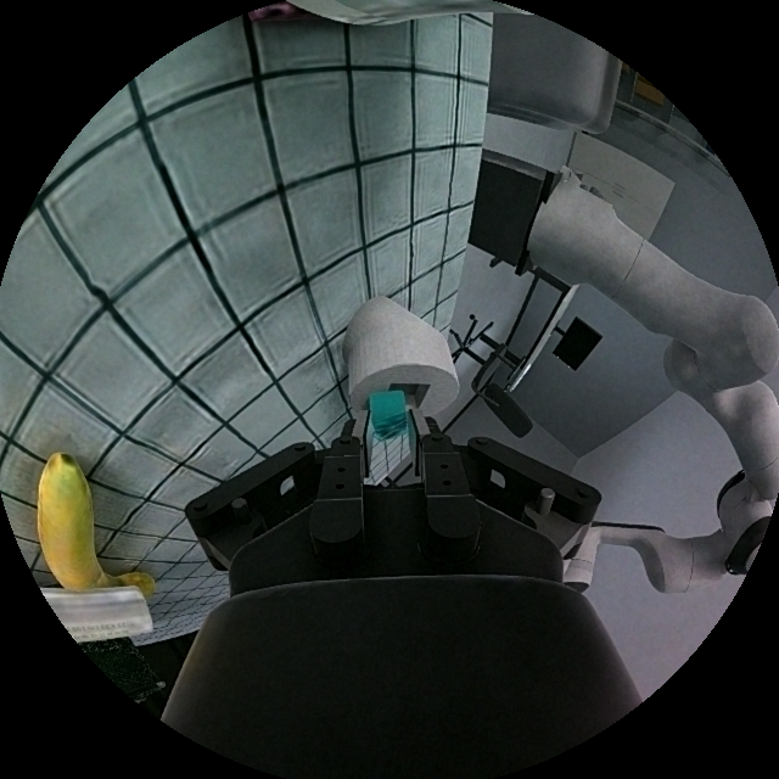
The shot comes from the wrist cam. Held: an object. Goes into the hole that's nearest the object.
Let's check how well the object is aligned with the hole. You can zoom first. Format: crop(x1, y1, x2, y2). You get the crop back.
crop(310, 330, 460, 480)
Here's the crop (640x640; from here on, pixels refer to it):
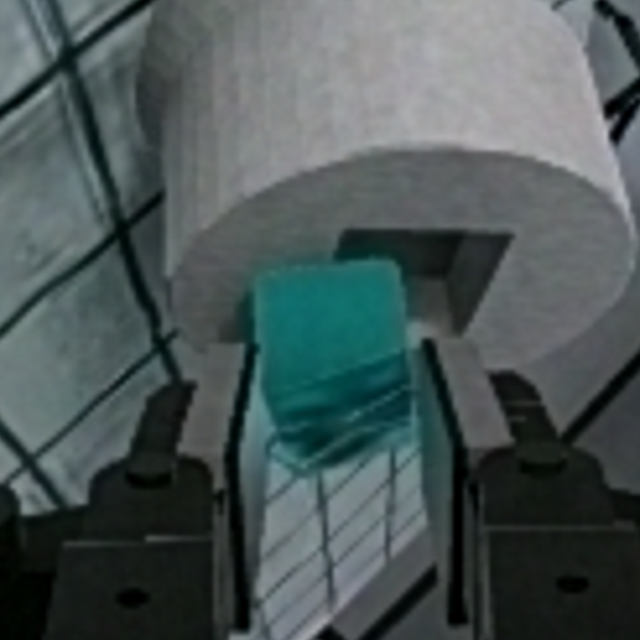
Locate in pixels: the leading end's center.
[335, 316]
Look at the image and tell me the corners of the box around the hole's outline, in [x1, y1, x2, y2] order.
[306, 228, 515, 347]
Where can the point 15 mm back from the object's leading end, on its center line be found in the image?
[343, 408]
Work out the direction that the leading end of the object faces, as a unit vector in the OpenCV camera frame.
[-0.08, -0.82, 0.56]
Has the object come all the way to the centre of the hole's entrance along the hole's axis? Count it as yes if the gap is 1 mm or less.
yes
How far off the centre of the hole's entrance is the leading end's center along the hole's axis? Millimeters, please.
0.4 mm
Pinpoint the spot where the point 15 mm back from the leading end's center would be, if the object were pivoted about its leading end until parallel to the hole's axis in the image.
[345, 408]
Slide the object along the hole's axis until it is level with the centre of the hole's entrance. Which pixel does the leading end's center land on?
[335, 313]
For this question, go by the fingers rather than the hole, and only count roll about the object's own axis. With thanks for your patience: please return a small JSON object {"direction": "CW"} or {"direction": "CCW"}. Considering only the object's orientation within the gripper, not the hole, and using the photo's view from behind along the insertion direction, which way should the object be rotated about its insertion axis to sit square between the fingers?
{"direction": "CW"}
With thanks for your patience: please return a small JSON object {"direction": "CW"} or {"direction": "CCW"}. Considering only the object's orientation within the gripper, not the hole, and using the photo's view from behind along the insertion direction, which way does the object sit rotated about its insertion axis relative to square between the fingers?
{"direction": "CCW"}
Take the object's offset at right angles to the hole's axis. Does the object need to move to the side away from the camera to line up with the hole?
No
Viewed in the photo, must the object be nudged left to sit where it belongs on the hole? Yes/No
No
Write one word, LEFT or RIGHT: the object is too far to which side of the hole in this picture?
LEFT
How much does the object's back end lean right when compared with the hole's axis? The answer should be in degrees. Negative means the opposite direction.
-1
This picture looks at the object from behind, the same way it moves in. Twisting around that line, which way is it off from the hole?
Counterclockwise.
